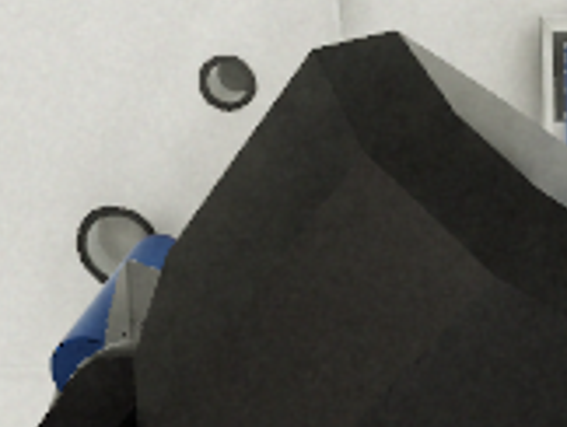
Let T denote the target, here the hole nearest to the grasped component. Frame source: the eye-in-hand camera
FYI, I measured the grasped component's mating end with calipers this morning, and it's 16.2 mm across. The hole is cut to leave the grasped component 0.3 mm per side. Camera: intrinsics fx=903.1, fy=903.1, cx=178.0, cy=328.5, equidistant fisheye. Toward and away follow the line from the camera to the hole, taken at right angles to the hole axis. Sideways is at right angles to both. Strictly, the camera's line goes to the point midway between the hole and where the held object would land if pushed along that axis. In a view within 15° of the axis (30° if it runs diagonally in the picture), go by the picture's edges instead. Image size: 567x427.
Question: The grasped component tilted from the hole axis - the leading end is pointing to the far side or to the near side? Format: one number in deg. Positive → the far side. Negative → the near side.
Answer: 0
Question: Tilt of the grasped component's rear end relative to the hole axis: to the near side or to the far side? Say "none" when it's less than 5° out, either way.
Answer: none
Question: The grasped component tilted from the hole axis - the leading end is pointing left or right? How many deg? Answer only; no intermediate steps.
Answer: 0°
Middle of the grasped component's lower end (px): [163, 265]
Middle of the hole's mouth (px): [119, 249]
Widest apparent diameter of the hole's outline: 71 px
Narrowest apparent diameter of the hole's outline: 61 px
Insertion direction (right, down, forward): [0.28, -0.47, 0.84]
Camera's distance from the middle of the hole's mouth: 21.6 cm
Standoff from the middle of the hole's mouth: 3.0 mm
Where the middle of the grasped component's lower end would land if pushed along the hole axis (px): [166, 259]
